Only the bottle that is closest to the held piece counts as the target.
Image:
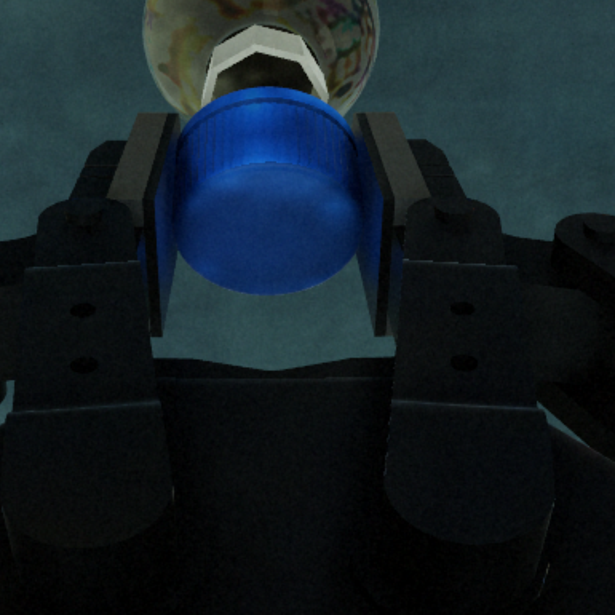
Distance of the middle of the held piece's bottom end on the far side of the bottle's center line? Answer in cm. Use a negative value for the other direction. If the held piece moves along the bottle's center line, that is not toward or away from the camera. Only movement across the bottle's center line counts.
0.0
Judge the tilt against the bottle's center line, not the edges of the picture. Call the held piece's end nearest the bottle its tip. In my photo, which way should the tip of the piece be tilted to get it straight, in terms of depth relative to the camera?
Away from the camera
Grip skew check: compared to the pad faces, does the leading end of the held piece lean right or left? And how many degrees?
left, 1°
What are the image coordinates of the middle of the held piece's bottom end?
(266, 160)
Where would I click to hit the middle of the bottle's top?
(263, 106)
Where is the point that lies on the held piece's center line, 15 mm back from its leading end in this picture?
(268, 222)
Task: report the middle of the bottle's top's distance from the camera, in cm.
18.0 cm
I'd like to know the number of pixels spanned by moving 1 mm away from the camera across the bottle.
4.8
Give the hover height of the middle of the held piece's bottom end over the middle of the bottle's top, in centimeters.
2.7 cm
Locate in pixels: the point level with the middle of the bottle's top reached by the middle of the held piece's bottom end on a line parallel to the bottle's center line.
(264, 105)
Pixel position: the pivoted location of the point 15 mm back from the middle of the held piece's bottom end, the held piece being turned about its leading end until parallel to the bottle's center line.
(268, 198)
